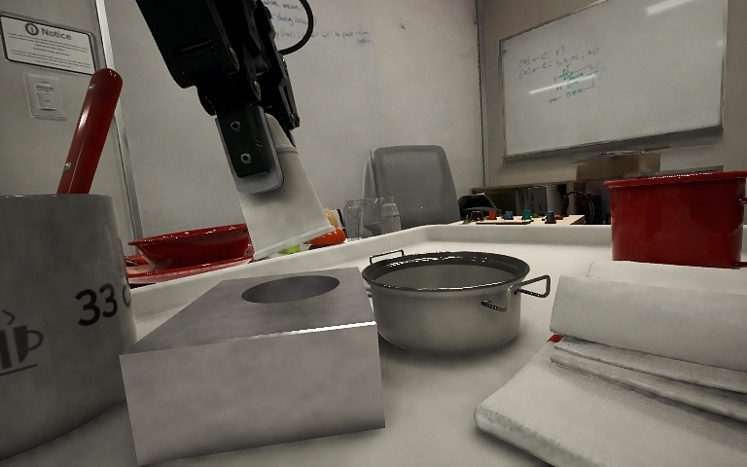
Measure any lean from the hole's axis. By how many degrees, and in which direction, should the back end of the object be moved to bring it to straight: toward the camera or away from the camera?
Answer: 7°, toward the camera
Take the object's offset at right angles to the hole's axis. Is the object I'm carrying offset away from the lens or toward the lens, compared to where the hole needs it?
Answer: It's offset away from the lens.
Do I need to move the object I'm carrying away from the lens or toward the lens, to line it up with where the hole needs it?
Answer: I need to move it toward the lens.
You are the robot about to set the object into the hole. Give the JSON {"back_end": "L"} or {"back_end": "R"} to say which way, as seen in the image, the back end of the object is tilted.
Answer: {"back_end": "L"}
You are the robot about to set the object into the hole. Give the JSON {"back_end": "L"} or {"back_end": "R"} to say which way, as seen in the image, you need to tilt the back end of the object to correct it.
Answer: {"back_end": "R"}
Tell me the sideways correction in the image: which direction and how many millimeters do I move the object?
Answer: Left, 4.6 mm
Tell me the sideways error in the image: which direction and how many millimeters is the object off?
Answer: Right, 4.6 mm
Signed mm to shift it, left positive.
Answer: 4.6 mm
